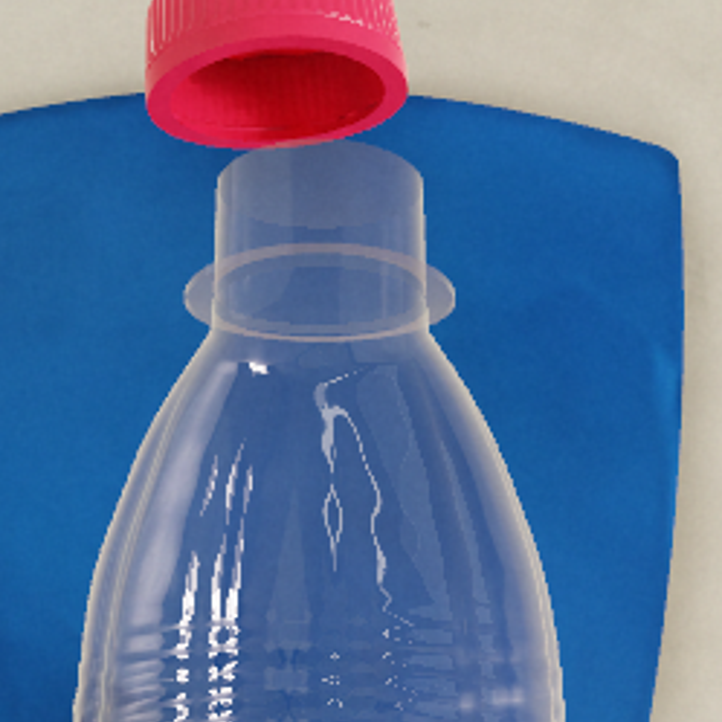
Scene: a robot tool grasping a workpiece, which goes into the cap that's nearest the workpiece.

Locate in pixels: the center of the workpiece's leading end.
(320, 187)
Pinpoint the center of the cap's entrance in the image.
(277, 98)
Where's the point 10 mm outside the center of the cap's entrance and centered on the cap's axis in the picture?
(282, 160)
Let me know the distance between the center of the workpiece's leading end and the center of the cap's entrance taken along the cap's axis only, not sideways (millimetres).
12.9 mm
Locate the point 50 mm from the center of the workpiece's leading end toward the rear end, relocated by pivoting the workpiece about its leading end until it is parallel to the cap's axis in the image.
(348, 554)
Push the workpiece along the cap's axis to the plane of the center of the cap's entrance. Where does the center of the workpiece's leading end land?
(312, 108)
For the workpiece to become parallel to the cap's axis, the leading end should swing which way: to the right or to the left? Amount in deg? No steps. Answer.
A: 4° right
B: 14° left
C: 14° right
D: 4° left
D
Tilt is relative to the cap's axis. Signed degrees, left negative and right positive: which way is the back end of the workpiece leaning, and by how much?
-4°
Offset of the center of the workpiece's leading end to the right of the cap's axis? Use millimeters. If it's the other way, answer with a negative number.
4.2
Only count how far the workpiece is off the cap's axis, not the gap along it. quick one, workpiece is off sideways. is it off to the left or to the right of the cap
to the right
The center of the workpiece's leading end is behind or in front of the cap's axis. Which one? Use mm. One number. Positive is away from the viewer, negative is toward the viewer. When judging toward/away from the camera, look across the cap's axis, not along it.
3.5
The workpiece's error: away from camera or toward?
Away from the camera.
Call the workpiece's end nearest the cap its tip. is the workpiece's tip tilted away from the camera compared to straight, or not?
yes
